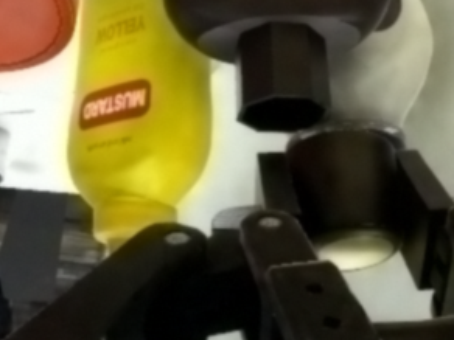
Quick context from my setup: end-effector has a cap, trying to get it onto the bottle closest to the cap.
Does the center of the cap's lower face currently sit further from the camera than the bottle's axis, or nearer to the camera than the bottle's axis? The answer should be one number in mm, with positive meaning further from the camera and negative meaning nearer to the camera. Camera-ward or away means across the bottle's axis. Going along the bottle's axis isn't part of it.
4
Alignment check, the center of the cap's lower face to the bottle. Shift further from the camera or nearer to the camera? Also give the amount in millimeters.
4 mm nearer
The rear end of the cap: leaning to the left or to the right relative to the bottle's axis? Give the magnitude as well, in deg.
2° right
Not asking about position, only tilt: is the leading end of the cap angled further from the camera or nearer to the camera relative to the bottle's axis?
Further
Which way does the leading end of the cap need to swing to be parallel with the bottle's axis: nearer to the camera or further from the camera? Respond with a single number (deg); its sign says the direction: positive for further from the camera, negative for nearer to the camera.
-13
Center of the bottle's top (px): (283, 115)
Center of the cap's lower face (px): (337, 163)
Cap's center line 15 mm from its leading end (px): (343, 212)
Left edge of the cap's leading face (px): (277, 169)
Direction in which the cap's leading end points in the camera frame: [0.00, -0.70, 0.72]
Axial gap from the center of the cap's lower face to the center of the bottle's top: 14 mm
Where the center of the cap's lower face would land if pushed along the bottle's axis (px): (333, 116)
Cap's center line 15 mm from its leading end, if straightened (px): (341, 217)
